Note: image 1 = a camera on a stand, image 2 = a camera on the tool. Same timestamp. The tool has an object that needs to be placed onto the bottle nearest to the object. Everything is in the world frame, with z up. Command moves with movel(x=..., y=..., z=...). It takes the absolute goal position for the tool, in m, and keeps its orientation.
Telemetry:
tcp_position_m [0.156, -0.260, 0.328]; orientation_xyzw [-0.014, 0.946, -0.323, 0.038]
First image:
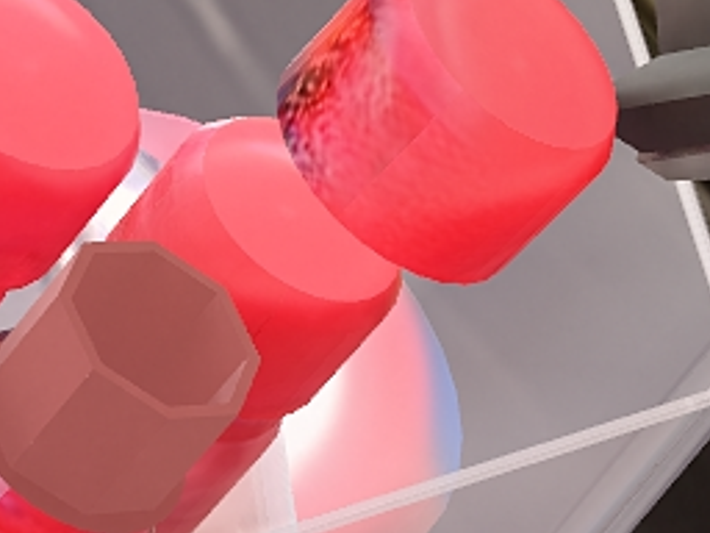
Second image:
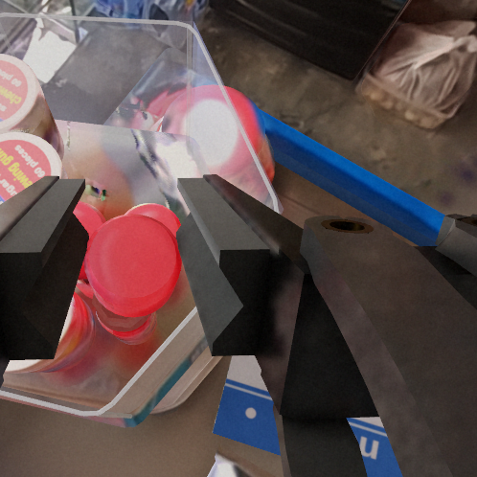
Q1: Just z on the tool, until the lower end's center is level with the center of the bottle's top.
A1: movel(x=0.156, y=-0.260, z=0.296)
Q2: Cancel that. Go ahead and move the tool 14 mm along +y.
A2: movel(x=0.156, y=-0.246, z=0.328)
